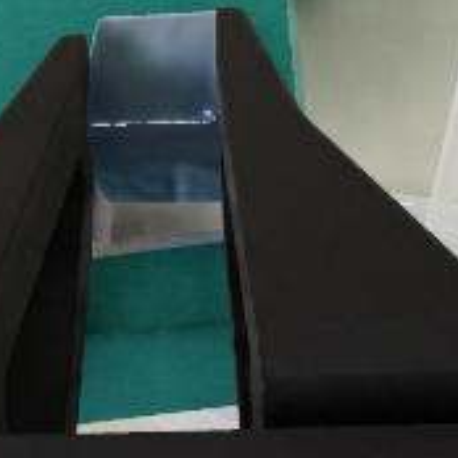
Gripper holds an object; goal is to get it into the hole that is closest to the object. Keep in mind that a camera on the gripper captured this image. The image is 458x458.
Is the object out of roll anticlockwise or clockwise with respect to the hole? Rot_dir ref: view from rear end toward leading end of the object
Clockwise
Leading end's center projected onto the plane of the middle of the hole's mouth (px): (188, 177)
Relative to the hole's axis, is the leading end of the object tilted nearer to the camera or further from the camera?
Further
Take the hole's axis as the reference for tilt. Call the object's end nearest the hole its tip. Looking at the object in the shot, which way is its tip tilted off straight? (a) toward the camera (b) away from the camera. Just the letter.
b
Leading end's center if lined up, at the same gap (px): (160, 141)
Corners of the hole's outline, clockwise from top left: (92, 121), (245, 100), (253, 224), (89, 246)
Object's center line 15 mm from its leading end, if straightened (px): (156, 71)
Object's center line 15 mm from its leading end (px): (157, 79)
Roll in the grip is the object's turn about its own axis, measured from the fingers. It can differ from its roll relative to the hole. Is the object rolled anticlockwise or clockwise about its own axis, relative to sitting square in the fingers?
Clockwise
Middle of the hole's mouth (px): (169, 170)
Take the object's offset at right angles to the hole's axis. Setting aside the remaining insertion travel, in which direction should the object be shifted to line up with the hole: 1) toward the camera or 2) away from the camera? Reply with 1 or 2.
2
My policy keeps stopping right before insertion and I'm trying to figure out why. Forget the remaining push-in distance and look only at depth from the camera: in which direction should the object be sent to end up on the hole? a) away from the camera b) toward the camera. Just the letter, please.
a
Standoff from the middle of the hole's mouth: 6 mm
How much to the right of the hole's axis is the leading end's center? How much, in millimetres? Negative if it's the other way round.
2
